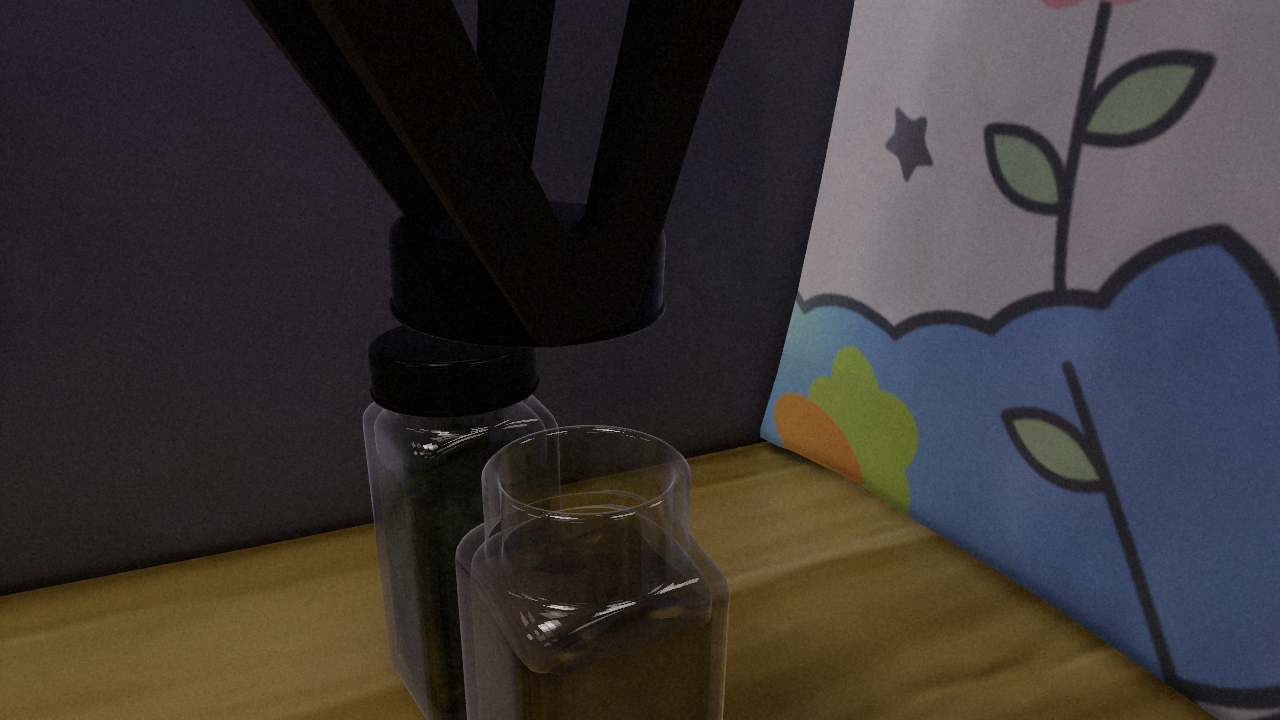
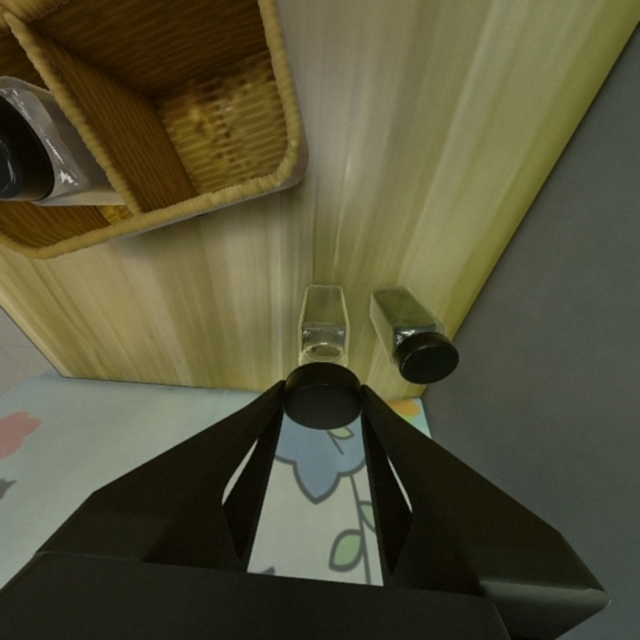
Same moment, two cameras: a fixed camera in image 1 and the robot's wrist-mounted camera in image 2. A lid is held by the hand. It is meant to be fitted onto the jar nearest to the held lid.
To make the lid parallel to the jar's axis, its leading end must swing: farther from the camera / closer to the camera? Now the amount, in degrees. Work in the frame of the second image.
Farther, 1.1°

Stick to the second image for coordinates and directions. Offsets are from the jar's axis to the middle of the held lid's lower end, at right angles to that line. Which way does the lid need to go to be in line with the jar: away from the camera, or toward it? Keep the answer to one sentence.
It needs to go away from the camera.

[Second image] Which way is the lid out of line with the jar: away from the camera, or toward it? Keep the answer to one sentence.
It is out of line toward the camera.
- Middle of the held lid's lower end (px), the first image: (530, 304)
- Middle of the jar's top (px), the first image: (586, 465)
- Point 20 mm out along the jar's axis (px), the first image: (585, 361)
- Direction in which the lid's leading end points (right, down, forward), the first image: [-0.04, 0.94, 0.34]
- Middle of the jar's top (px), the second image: (323, 362)
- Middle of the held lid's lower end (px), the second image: (322, 388)
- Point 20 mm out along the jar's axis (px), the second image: (322, 383)
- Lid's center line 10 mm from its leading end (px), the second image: (322, 404)
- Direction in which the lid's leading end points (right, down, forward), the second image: [0.04, -0.54, 0.84]
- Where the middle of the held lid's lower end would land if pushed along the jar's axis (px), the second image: (323, 352)
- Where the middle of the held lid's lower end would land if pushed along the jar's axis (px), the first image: (536, 478)

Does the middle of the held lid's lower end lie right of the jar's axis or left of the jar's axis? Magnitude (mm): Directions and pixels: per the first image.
Left, 8.9 mm

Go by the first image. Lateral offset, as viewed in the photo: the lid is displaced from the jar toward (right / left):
Left

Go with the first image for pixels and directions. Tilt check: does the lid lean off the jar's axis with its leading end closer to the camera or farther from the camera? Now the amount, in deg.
Farther, 0.6°
